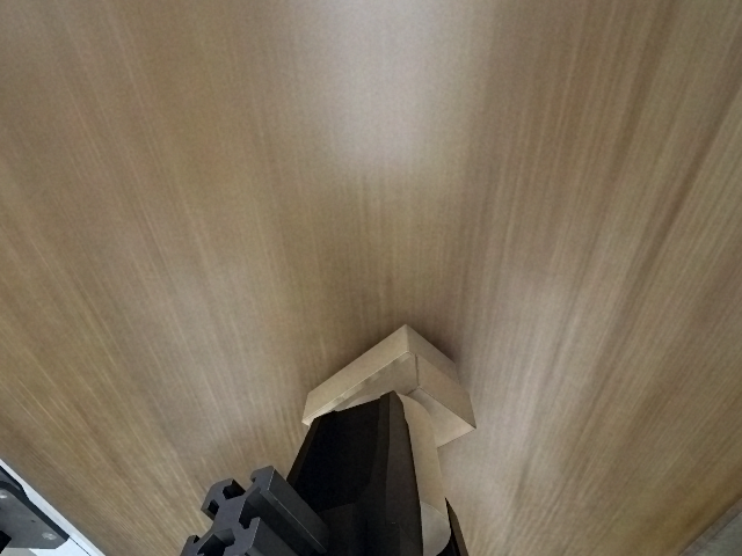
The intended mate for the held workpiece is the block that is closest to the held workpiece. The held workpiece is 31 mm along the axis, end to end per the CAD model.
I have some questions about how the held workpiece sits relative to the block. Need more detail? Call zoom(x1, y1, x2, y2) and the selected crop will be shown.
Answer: zoom(220, 160, 600, 540)
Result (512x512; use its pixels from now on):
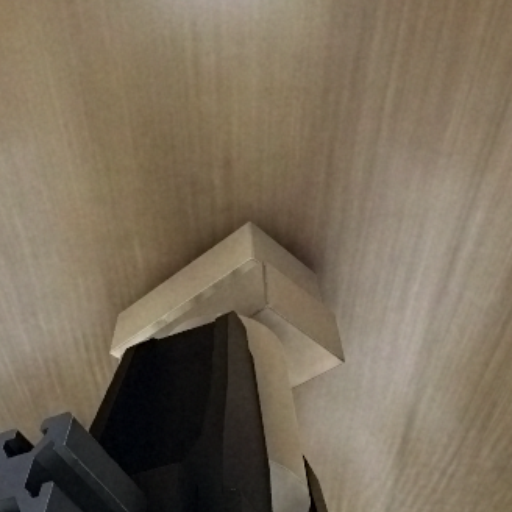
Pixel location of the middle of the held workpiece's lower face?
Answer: (223, 358)
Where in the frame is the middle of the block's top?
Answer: (221, 383)
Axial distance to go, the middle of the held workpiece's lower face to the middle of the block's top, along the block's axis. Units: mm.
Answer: 7.4 mm
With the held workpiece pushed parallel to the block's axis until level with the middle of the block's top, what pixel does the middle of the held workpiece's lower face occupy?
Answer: (223, 331)
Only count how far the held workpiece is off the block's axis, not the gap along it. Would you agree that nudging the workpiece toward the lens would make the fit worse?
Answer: Yes
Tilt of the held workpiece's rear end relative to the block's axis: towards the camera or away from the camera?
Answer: towards
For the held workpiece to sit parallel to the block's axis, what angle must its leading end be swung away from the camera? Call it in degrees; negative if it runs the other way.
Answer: -7
